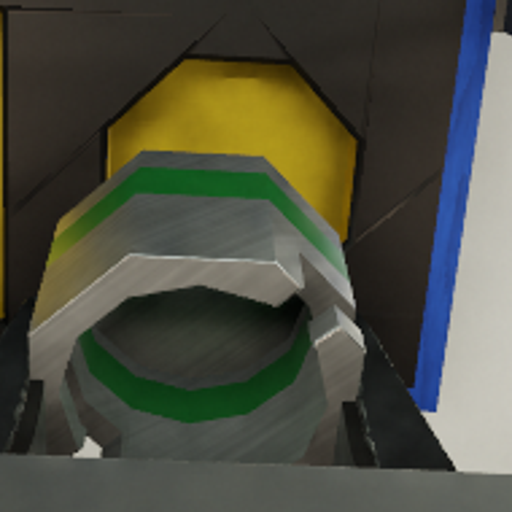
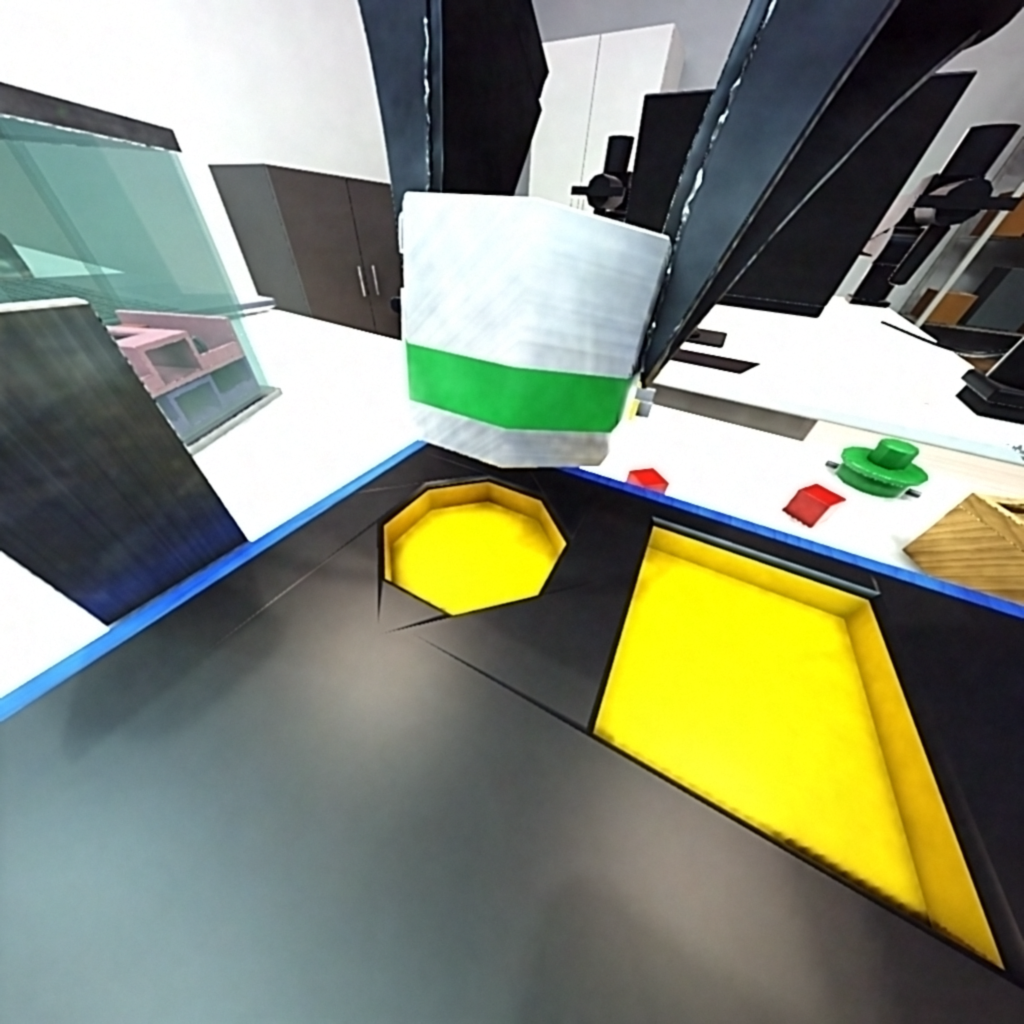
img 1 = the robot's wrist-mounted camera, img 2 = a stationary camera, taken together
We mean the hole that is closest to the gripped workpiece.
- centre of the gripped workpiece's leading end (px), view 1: (195, 276)
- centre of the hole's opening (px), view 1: (228, 187)
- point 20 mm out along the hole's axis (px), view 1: (232, 222)
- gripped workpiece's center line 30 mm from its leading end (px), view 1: (193, 399)
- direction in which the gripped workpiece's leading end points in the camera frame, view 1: [0.02, -0.49, 0.87]
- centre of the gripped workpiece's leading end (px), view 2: (512, 425)
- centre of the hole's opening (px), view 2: (475, 529)
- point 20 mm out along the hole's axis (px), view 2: (472, 461)
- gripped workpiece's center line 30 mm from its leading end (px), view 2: (538, 240)
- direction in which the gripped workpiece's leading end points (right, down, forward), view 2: [-0.14, 0.84, 0.52]
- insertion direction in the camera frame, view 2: [-0.05, 0.75, 0.65]
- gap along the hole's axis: 27.0 mm
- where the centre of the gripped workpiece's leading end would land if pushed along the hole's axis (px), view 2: (506, 521)
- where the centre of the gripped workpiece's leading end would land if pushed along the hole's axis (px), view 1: (195, 223)
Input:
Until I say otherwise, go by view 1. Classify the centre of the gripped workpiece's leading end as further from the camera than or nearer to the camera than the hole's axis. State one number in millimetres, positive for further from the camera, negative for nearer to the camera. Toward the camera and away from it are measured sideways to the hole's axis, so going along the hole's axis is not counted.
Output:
+6.1
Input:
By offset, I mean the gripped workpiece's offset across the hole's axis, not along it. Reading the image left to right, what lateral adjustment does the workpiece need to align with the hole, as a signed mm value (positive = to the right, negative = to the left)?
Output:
+6.2 mm
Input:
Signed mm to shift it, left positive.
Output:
-6.2 mm
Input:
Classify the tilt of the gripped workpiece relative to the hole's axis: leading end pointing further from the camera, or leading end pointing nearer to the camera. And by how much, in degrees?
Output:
nearer, 11°
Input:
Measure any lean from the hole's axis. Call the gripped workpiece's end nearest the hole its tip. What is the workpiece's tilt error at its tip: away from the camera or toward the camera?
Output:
The tip is off by 11° toward the camera.
